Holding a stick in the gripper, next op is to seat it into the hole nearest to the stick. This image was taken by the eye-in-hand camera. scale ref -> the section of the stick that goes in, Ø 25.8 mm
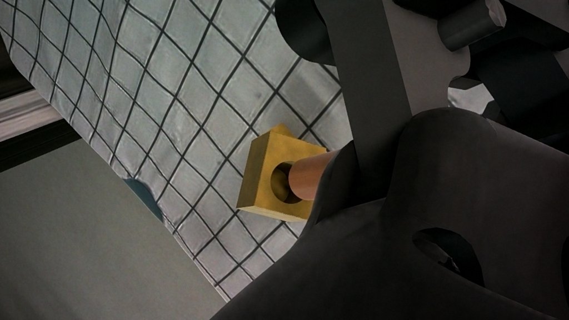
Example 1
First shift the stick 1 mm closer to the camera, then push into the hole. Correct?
Not yet. Tilt the stick's tail end 2° closer to the camera, pivoting on its leading end. Then make that move, and guide it straight in.

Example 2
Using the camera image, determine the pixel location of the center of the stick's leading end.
x=307, y=179

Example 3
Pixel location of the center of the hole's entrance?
x=290, y=182

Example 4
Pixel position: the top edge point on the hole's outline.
x=285, y=161

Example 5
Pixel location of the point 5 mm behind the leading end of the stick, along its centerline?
x=311, y=178

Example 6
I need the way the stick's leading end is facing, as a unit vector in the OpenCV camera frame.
[-0.41, 0.11, 0.90]

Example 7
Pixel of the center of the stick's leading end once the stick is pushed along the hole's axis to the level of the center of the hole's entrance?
x=292, y=182

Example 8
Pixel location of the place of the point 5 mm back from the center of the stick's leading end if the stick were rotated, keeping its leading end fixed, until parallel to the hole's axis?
x=310, y=178
